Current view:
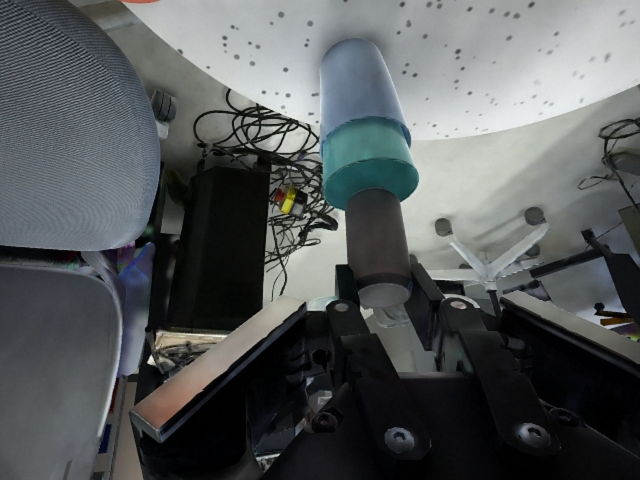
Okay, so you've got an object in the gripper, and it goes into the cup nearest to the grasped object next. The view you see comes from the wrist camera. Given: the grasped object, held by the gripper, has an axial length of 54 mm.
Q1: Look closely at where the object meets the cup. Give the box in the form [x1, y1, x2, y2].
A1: [250, 130, 490, 370]
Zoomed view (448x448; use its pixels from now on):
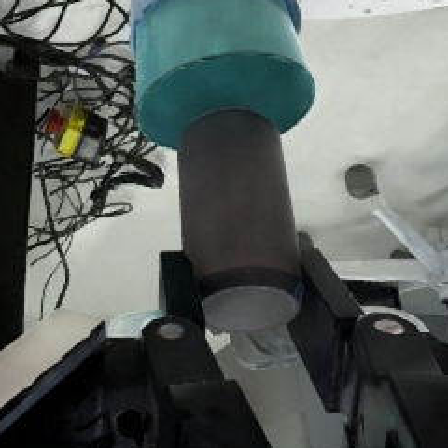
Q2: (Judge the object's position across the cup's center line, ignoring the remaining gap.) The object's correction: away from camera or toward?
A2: Toward the camera.
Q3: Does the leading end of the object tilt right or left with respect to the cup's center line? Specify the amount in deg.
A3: Right, 2°
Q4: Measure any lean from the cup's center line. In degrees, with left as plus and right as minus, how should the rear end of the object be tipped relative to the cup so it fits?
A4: -2°
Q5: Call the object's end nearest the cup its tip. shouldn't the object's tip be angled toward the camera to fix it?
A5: yes
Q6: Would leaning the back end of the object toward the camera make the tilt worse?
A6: Yes
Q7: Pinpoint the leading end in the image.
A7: (227, 135)
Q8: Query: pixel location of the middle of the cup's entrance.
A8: (224, 108)
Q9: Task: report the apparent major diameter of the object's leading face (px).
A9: 92 px
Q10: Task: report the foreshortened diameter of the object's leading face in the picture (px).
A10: 61 px
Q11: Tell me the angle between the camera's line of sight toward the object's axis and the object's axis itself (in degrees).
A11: 48°
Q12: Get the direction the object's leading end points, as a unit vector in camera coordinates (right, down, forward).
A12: [0.00, -0.80, 0.60]
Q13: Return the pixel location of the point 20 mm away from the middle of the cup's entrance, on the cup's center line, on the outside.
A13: (235, 173)
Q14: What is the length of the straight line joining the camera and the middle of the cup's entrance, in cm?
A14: 19.0 cm
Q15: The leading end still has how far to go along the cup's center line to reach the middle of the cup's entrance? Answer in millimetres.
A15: 4.4 mm
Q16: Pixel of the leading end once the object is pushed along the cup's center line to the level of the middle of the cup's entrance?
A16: (225, 121)
